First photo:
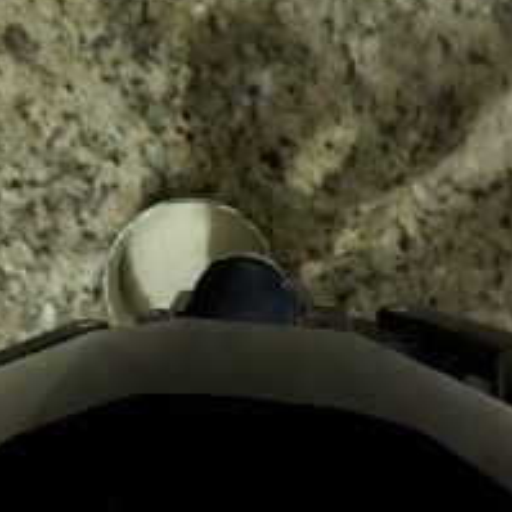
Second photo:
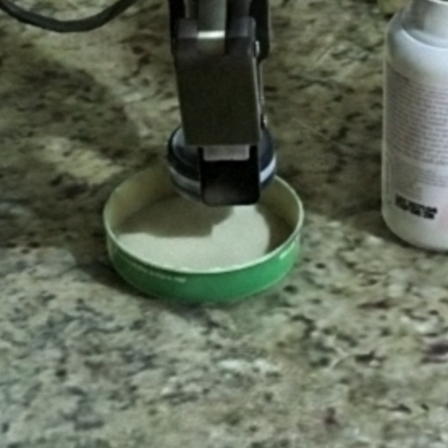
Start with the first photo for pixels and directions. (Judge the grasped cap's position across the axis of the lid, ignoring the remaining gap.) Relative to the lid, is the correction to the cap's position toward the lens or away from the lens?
Toward the lens
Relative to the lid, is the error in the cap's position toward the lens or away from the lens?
Away from the lens
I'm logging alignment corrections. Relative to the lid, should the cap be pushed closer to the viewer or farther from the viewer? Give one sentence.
It should be pushed closer to the viewer.
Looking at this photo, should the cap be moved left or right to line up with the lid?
It should be moved left.
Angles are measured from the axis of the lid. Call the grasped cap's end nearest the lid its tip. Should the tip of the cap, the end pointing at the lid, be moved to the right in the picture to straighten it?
No
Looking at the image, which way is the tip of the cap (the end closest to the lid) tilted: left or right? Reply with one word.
right
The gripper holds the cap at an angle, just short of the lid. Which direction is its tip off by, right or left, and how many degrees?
Right, 4 degrees
